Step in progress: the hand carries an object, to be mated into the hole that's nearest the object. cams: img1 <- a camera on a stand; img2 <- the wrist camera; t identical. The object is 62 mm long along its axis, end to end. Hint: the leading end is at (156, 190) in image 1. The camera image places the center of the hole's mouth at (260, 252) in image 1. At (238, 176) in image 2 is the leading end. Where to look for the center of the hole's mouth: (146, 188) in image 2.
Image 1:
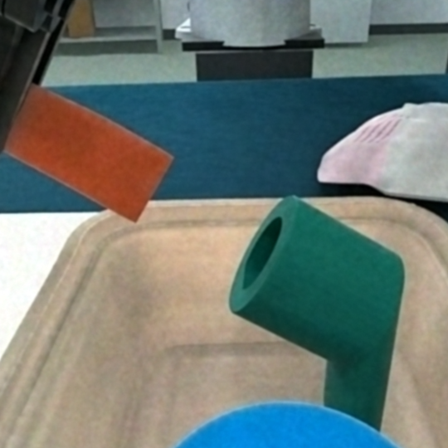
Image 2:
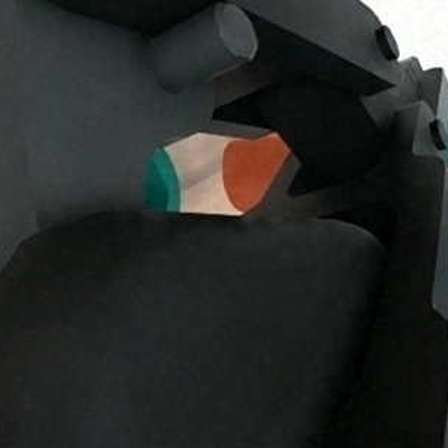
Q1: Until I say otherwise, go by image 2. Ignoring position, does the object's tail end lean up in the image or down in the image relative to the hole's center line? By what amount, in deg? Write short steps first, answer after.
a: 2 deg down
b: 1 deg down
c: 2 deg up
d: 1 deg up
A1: Leading end at (238, 176)
10 mm back along its center line: (273, 170)
If it were straight, that would be at (272, 169)
The difference has a component of 1.1 px down in the image
At about 3.96 px/mm, that's 1.1 / 3.96 = 0.3 mm
Its tail end leans asin(0.3 / 10) = 2° that way, so its leading end points up in the image
So: a

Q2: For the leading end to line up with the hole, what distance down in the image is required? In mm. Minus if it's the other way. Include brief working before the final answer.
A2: Leading end at (238, 176), hole at (146, 188)
Gap along the axis ≈ 31.0 mm
Pushed straight in, it lands at (147, 194)
Its miss has a component of 5.8 px down in the image
Scale that way ≈ 3.44 px/mm
Offset = 5.8 / 3.44 = 1.7 mm
So: -1.7
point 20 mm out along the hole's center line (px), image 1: (192, 216)
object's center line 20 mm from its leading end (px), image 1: (82, 152)
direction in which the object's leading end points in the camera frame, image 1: [0.87, 0.47, 0.16]
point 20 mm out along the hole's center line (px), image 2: (202, 177)
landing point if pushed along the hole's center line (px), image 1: (262, 247)
